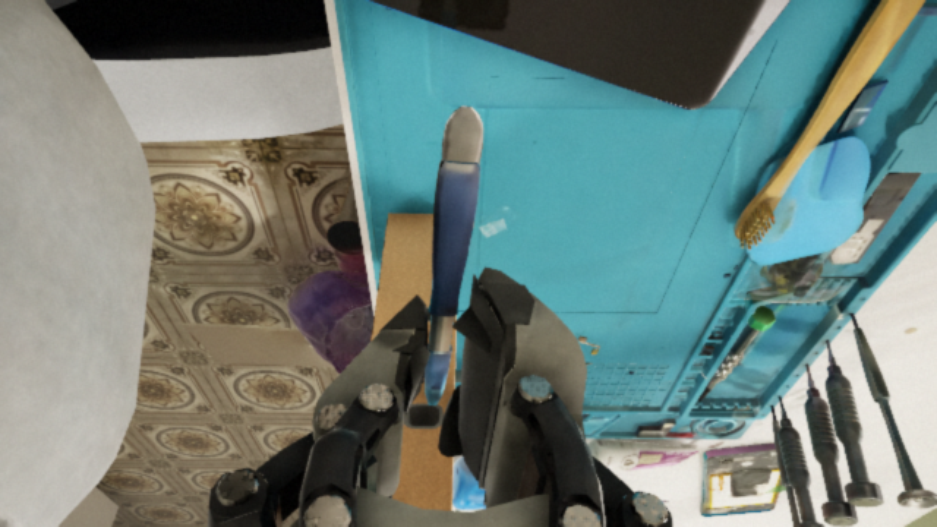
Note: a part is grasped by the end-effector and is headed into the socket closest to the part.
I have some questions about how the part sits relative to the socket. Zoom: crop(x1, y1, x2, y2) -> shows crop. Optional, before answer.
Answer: crop(330, 310, 480, 460)
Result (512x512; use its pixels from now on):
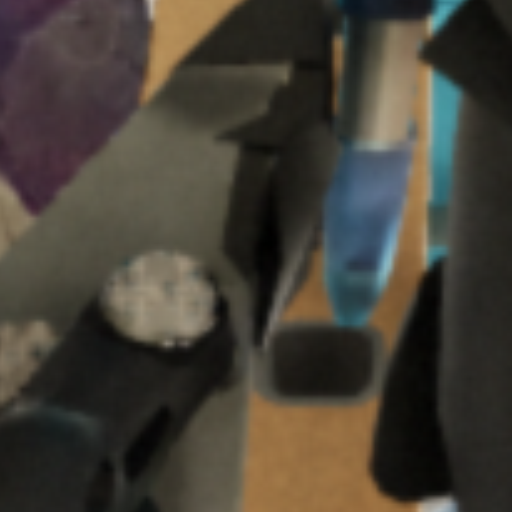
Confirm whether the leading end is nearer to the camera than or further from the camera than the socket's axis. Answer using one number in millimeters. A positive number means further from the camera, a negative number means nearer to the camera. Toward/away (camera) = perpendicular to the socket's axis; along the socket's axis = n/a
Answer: 1.2
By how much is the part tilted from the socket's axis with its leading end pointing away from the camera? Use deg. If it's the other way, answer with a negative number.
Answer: 7
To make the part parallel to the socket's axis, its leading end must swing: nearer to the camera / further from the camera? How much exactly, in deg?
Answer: 7 degrees nearer
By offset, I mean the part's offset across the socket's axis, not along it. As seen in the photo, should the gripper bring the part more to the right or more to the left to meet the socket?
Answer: It should bring it more to the left.
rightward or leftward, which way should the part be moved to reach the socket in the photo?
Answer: leftward
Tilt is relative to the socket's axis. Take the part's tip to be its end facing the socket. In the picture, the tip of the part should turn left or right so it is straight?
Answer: right
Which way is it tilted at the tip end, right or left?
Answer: left
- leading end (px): [350, 320]
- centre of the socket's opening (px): [319, 362]
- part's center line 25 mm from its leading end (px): [360, 231]
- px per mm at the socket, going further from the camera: 7.9
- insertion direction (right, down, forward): [-0.03, 0.66, 0.75]
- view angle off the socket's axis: 27 degrees
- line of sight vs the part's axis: 21 degrees
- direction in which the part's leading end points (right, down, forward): [-0.09, 0.57, 0.82]
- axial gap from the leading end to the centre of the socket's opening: 7.3 mm
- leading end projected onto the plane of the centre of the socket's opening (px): [351, 350]
